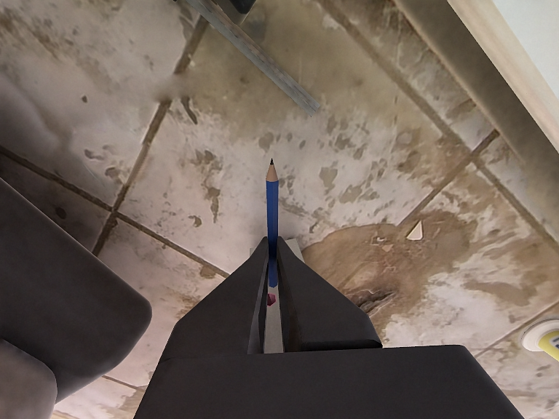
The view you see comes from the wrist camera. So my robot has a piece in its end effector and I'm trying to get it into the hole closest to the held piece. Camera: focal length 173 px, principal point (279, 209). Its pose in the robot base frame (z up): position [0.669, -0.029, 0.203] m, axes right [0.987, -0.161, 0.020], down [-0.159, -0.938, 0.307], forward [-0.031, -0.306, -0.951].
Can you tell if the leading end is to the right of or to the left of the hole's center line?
right

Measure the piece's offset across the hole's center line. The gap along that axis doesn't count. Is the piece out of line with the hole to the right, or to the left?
right

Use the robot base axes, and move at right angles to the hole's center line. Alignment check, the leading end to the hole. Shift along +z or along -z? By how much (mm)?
-z, 4.6 mm
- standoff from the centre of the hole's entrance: 28.6 mm

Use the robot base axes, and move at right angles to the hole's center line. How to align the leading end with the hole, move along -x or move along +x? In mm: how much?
-x, 8.0 mm
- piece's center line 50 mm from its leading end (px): (272, 231)

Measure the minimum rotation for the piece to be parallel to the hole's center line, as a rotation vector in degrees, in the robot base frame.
[3, -2, 9]

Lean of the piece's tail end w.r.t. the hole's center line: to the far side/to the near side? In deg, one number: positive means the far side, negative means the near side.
0

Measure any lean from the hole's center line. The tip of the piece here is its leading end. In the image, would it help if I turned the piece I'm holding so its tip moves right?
Yes

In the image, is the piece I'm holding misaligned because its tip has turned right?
No
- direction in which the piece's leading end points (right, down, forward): [-0.01, 0.87, 0.50]
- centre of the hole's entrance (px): (269, 299)
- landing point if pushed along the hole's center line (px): (278, 303)
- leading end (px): (272, 283)

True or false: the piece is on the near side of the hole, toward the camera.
True

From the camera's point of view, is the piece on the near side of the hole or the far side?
The near side.

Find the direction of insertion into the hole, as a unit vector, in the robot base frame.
[0.00, -0.97, -0.25]
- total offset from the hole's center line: 9.3 mm
